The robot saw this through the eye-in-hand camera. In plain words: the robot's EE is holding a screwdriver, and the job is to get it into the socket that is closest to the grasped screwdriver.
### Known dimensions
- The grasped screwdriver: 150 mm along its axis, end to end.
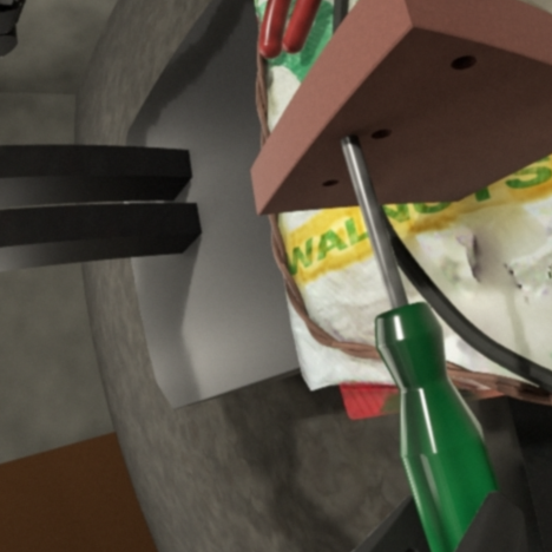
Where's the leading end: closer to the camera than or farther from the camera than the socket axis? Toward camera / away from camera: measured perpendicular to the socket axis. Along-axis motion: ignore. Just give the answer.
Closer

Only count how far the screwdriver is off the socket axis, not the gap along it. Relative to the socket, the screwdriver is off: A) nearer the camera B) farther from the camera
A
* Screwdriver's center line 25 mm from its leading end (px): (374, 220)
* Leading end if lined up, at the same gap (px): (382, 135)

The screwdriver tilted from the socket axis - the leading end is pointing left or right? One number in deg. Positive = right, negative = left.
-4

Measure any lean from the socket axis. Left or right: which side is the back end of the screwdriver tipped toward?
Right

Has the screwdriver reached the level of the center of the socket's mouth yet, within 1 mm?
Yes
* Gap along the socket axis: 0.5 mm
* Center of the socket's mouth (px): (381, 134)
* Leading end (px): (349, 137)
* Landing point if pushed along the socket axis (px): (348, 136)

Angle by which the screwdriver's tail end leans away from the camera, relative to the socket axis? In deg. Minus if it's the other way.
-1
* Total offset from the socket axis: 9.7 mm
